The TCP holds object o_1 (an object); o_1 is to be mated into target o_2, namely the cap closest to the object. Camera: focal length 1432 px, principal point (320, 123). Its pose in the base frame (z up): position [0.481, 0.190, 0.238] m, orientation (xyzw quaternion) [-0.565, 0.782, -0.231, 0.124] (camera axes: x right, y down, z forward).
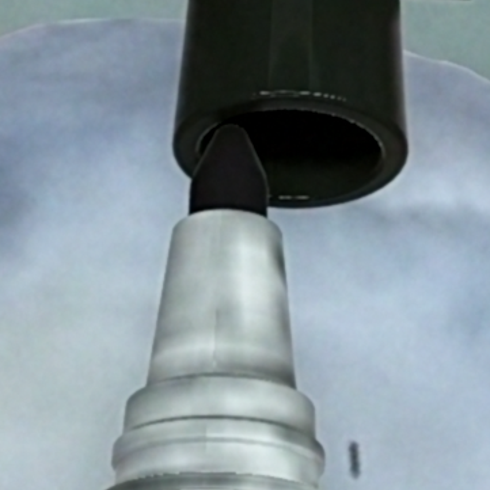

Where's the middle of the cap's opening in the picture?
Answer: (290, 157)
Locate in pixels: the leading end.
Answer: (231, 129)
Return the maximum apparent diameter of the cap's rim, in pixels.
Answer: 184 px
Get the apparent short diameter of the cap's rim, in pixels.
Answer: 88 px
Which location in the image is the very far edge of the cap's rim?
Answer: (287, 199)
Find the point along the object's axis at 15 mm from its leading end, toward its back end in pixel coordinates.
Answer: (223, 342)
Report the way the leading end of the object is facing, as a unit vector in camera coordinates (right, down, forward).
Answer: [0.00, -0.87, 0.49]
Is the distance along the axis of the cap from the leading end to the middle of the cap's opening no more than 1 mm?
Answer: Yes
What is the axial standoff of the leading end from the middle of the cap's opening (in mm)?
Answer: 0.2 mm
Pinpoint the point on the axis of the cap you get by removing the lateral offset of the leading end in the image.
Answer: (290, 159)
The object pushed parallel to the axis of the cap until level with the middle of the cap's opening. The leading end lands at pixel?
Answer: (231, 127)
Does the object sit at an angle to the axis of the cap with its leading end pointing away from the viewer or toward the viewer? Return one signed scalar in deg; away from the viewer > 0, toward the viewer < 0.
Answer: -1
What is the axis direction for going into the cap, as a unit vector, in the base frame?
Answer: [0.94, -0.34, 0.00]
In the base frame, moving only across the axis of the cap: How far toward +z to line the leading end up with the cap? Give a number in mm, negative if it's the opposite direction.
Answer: -3.8
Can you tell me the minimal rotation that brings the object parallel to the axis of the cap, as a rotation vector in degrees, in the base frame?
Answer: [0, 1, -1]
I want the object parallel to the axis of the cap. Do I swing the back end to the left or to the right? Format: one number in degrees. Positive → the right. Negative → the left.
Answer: -1
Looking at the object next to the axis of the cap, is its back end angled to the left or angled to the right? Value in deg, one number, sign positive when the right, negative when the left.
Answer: 1
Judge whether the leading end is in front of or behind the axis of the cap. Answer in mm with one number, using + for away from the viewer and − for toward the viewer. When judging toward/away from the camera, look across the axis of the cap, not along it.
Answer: -3.9
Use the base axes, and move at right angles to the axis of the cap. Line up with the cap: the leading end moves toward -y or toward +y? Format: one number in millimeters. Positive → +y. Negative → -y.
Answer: -3.9
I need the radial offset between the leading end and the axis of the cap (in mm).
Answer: 5.6 mm
